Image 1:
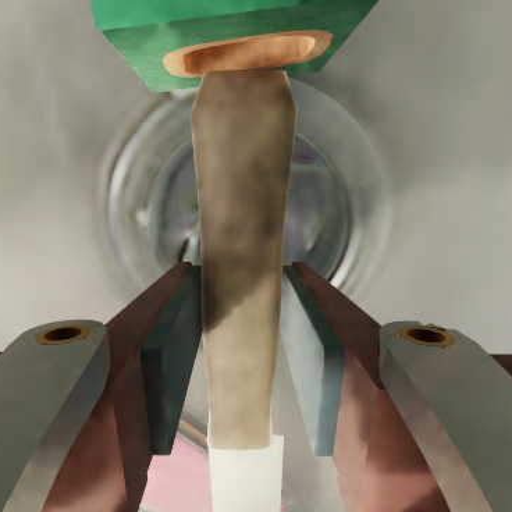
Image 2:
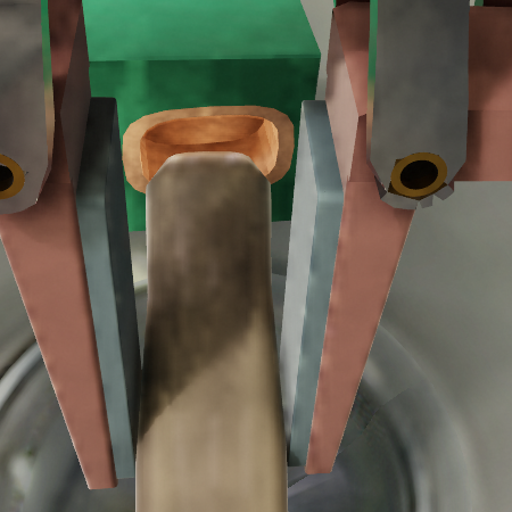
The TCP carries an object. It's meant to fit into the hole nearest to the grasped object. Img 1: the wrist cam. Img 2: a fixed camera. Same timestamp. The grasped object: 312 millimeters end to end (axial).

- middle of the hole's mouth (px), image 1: (246, 56)
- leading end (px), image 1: (244, 69)
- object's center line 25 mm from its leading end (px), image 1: (243, 189)
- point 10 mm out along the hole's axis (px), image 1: (250, 110)
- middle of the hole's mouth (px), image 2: (210, 152)
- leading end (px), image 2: (209, 168)
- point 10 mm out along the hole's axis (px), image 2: (216, 184)
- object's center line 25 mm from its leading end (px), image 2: (210, 260)
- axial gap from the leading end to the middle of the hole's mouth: 1.5 mm
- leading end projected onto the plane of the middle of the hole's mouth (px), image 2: (208, 163)
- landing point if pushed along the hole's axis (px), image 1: (244, 61)
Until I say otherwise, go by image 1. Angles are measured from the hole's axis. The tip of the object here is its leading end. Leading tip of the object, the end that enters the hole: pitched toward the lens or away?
Toward the lens
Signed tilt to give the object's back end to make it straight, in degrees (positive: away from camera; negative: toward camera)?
-2°
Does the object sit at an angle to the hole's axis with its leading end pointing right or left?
right
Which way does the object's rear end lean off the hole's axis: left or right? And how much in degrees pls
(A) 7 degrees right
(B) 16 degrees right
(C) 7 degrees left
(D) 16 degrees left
C
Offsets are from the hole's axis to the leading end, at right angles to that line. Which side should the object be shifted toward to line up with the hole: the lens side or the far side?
the lens side
